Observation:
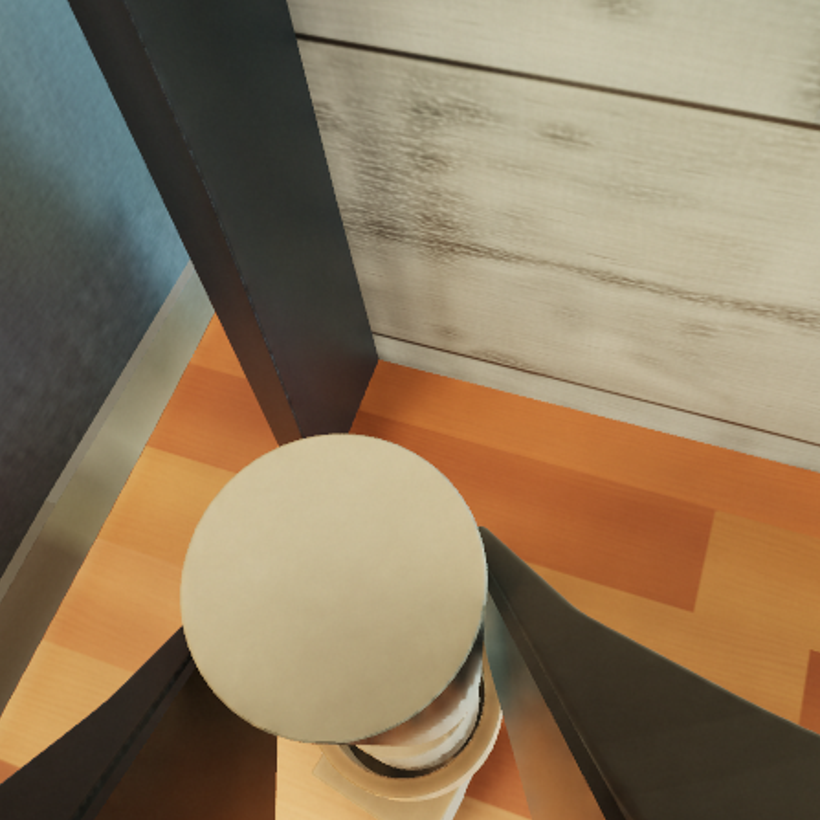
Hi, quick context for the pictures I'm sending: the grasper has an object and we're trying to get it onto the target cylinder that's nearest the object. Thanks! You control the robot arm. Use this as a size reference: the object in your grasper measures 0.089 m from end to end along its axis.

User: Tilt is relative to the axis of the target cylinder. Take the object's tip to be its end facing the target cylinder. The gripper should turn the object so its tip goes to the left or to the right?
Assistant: So the tip goes to the right.
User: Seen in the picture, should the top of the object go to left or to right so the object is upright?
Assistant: left
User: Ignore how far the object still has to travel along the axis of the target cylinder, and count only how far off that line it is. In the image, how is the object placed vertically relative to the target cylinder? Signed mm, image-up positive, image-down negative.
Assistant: +2.0 mm
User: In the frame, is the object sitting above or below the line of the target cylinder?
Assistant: Above
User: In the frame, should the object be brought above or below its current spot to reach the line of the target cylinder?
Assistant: Below
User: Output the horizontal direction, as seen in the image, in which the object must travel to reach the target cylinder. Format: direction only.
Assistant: left
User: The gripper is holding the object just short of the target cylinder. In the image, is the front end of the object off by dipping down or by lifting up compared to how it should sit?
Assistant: up
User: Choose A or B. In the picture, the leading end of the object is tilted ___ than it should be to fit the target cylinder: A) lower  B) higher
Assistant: B
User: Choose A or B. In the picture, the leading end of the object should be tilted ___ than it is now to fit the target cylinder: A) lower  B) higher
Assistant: A
